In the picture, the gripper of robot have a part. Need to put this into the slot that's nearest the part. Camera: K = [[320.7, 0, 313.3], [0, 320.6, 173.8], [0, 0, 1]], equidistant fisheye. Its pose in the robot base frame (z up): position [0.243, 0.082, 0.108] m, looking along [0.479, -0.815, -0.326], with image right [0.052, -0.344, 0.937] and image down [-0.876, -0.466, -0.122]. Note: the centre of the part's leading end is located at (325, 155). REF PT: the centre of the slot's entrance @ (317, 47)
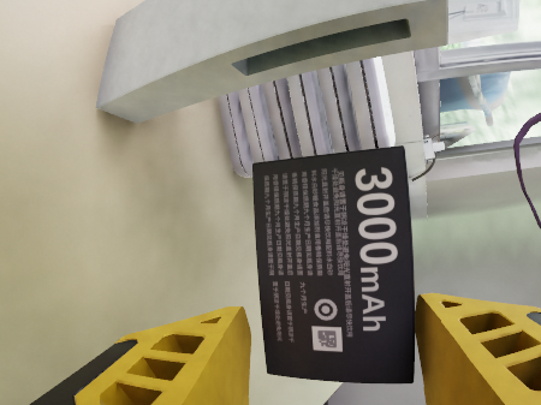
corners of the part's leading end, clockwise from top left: (251, 162), (404, 144), (405, 148), (260, 165)
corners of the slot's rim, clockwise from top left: (230, 63), (408, 18), (411, 37), (245, 76)
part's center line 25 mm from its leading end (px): (331, 238)
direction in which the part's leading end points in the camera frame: [-0.06, -0.99, 0.14]
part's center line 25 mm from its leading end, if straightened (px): (331, 238)
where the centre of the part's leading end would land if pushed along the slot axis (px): (320, 83)
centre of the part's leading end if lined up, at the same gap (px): (323, 133)
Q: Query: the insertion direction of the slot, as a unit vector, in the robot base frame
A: [0.95, 0.31, 0.00]
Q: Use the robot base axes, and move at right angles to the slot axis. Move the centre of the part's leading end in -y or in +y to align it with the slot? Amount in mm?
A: +y, 19.1 mm
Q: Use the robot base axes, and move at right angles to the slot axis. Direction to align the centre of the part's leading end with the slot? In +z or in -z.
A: +z
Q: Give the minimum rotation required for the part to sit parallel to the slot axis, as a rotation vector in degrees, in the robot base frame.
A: [0, 1, -4]
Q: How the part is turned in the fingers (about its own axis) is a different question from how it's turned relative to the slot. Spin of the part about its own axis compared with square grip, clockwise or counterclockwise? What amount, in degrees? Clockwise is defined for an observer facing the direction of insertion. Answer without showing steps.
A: counterclockwise, 16 degrees
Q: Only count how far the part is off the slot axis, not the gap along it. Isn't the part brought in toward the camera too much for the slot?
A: No
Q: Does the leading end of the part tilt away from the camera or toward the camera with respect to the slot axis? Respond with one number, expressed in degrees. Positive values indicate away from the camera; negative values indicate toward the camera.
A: -4
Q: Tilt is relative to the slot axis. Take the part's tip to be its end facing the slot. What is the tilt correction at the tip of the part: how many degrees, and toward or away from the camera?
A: 4° away from the camera
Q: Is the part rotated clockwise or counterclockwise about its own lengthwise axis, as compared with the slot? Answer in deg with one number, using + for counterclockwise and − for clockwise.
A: -3
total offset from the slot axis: 20.9 mm
